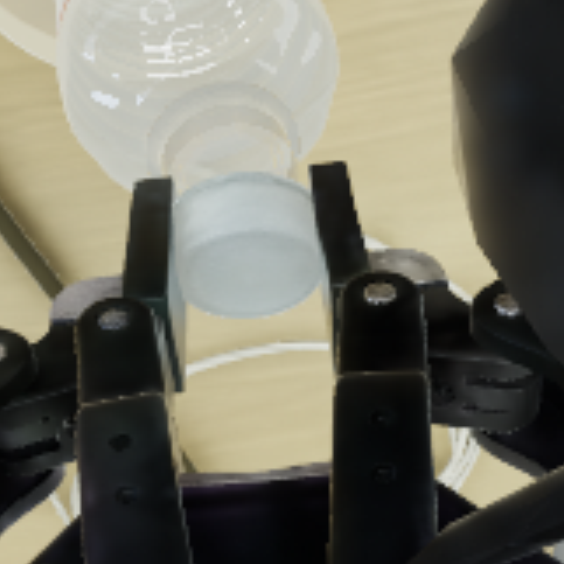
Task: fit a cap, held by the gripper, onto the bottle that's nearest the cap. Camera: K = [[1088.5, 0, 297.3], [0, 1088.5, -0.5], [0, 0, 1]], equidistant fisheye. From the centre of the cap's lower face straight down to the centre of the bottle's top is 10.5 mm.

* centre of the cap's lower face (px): (244, 224)
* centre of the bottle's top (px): (233, 183)
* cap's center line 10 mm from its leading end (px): (248, 268)
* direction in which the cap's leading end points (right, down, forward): [-0.10, -0.62, 0.78]
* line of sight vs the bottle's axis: 34°
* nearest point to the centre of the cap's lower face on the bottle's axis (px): (243, 214)
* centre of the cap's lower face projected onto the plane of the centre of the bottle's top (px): (234, 193)
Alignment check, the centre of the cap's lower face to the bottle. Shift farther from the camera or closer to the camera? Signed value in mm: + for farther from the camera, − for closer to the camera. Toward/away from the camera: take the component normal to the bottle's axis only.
-2
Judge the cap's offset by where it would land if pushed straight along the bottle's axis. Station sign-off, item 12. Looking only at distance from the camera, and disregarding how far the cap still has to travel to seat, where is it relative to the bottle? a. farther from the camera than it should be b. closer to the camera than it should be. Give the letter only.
a
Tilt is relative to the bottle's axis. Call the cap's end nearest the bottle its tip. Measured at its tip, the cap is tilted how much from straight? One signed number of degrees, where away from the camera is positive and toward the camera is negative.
-13°
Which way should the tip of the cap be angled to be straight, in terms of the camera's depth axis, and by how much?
Away from the camera, 13°
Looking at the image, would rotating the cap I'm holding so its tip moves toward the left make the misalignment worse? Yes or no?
No
